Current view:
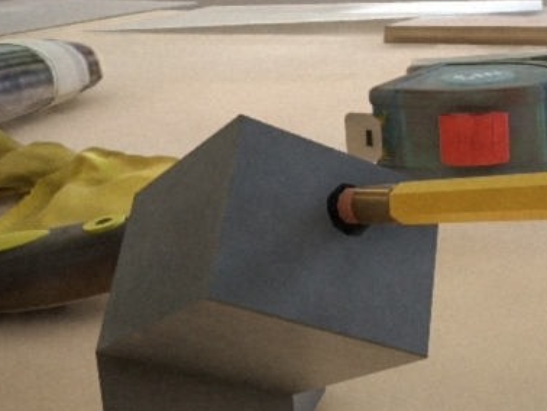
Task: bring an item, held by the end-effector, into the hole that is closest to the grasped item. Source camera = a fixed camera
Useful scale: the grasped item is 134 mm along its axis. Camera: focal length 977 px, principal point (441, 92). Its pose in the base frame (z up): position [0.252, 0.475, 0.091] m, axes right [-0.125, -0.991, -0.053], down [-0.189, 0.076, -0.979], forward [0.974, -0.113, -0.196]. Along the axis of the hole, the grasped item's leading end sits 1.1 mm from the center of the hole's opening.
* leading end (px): (349, 206)
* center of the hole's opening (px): (350, 209)
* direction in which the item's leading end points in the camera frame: [-0.75, 0.11, 0.65]
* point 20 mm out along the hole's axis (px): (408, 180)
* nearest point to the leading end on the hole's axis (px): (353, 208)
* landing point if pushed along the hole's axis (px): (346, 207)
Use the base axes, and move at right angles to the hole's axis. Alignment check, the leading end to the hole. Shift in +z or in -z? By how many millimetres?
0.6 mm -z
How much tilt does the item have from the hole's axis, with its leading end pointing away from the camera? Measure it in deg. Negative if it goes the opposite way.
-5
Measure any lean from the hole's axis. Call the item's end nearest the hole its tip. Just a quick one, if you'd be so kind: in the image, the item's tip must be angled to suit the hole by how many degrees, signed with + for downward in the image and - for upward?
+17°
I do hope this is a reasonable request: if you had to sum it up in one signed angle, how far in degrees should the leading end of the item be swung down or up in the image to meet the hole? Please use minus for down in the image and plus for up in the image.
-17°
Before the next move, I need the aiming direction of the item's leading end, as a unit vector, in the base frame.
[0.70, 0.68, -0.19]
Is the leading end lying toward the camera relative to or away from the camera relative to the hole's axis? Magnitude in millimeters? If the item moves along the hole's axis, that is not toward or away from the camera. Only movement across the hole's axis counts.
0.6 mm toward
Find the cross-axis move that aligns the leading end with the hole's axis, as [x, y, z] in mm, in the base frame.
[0.2, -0.7, -0.6]
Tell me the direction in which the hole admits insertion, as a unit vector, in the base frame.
[0.71, 0.54, -0.46]
